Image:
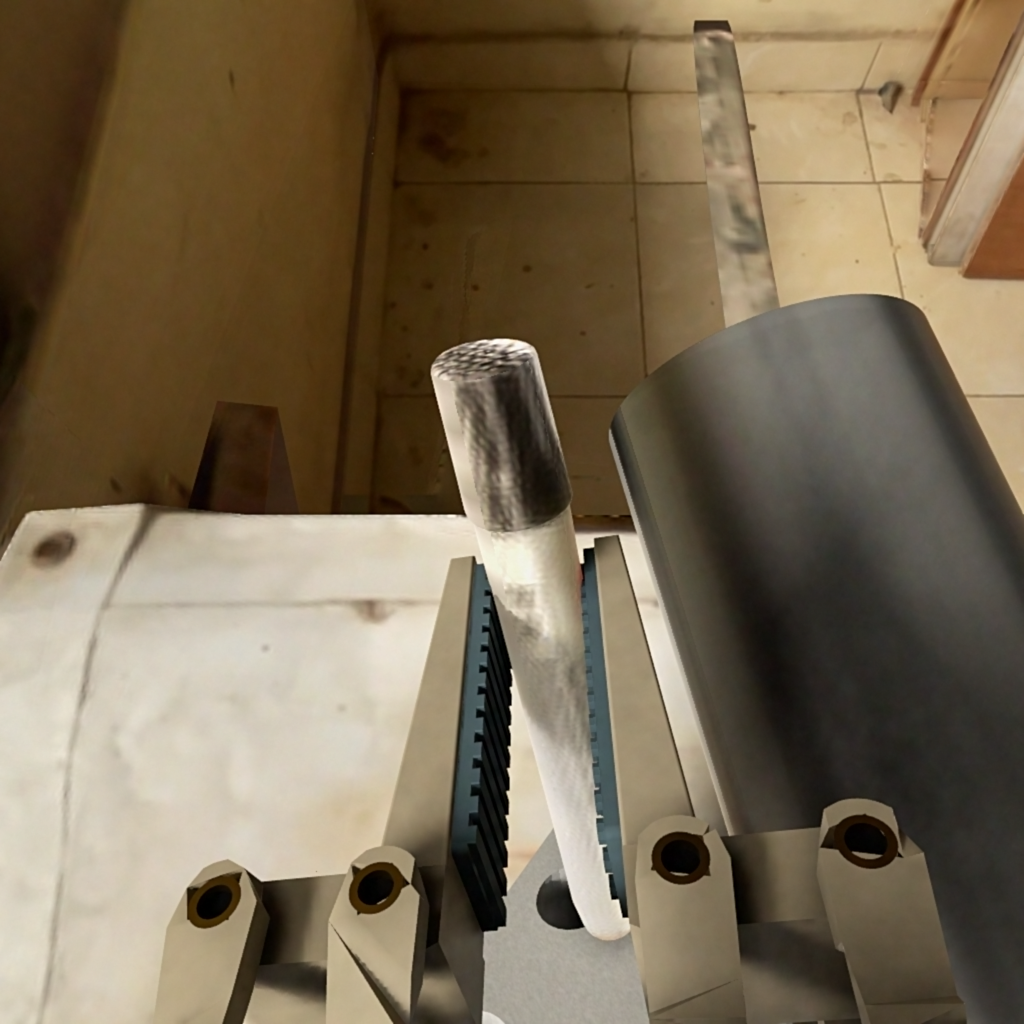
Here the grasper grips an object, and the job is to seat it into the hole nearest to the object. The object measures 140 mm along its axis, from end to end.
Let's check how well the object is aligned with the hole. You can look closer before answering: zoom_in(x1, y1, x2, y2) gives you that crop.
zoom_in(430, 624, 830, 1024)
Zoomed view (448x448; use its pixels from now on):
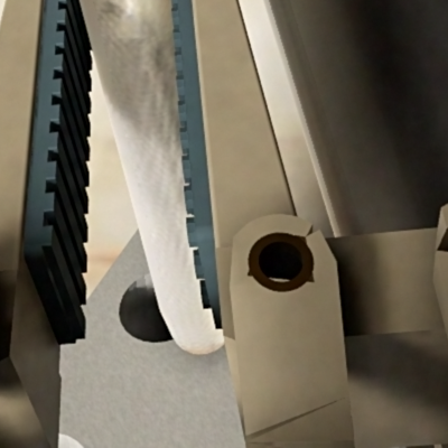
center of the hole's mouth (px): (158, 305)
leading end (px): (201, 325)
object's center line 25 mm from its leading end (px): (184, 251)
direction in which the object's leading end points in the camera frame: [0.19, 0.82, 0.54]
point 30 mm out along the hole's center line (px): (138, 198)
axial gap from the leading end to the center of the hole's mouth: 3.8 mm
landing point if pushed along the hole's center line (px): (203, 339)
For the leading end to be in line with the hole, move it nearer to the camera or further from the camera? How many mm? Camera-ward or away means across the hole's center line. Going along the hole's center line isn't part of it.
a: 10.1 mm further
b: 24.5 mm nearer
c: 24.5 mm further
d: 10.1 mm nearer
a
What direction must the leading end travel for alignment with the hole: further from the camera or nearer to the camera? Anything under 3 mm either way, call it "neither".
further
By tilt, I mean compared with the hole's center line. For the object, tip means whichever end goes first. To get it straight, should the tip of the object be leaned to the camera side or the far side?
Lean it 9° to the camera side.
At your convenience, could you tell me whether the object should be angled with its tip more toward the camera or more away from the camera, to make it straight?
Toward
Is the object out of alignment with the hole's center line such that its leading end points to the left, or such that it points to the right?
right
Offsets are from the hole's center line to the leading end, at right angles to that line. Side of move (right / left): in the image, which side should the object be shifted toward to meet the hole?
Left
